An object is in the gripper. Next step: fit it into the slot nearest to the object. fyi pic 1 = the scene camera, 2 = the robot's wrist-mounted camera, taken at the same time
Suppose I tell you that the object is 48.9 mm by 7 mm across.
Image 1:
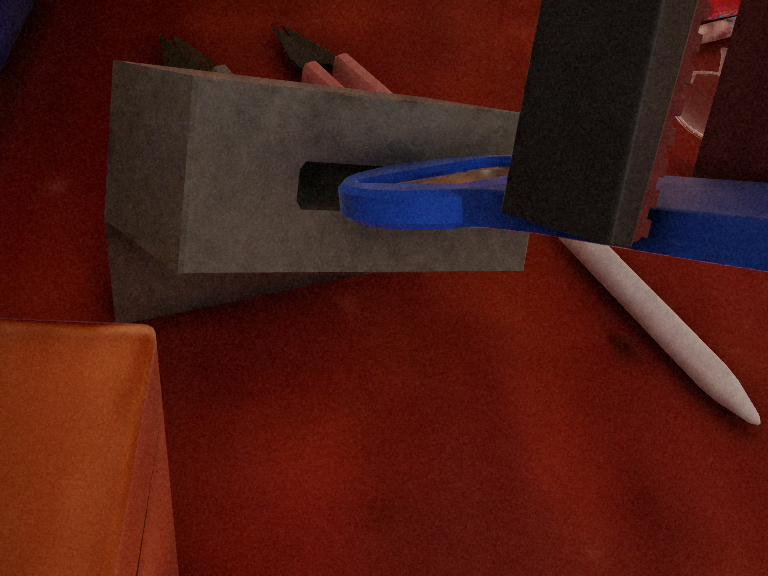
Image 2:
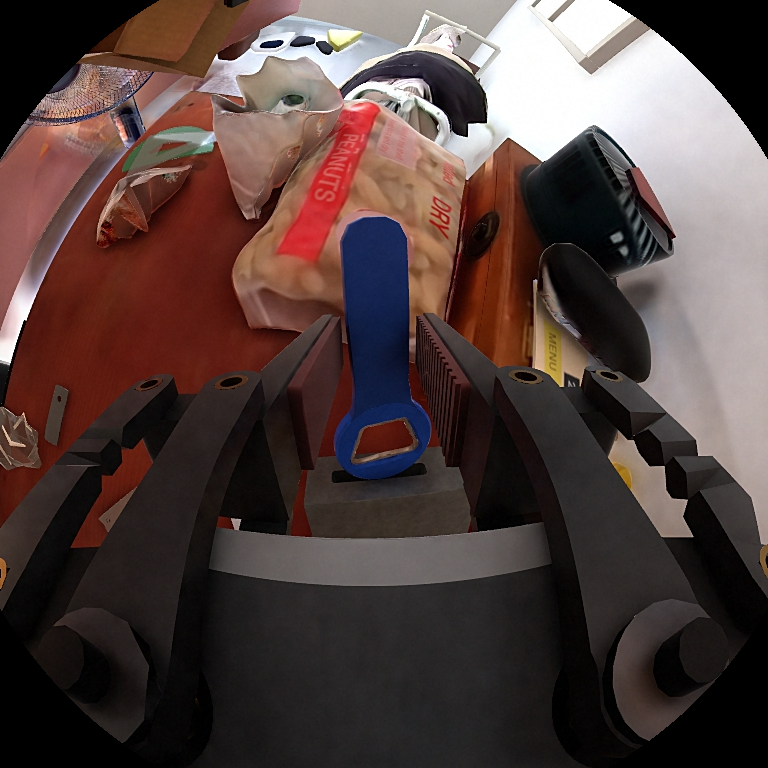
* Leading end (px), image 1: (393, 180)
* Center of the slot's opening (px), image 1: (402, 190)
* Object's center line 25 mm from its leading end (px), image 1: (463, 188)
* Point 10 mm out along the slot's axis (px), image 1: (427, 198)
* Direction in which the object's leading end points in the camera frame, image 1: [-0.55, -0.16, 0.82]
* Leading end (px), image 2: (385, 474)
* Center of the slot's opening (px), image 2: (379, 473)
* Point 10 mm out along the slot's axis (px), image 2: (378, 459)
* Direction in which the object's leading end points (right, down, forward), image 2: [0.04, 0.86, 0.50]
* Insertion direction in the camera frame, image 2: [0.03, 0.91, 0.41]
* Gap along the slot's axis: 0.8 mm
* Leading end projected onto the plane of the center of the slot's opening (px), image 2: (385, 475)
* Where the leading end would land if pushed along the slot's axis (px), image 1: (391, 179)
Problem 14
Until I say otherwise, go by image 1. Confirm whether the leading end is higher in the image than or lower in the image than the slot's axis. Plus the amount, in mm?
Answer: 1.6 mm higher
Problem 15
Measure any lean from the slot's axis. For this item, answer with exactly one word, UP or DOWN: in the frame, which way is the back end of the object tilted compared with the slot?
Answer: UP
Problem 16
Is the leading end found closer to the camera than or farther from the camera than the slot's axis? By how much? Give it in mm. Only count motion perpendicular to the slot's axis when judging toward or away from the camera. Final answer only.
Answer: 3.7 mm closer
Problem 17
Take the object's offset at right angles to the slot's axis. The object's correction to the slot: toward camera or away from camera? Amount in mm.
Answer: Away from camera, 3.7 mm.
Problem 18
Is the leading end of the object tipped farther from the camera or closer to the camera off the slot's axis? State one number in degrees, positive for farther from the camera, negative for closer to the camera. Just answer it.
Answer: 0
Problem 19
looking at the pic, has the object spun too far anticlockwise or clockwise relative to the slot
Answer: anticlockwise
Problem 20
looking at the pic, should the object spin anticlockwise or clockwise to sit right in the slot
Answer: clockwise
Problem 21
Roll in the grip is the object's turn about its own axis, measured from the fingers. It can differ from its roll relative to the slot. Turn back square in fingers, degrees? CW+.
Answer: +17°
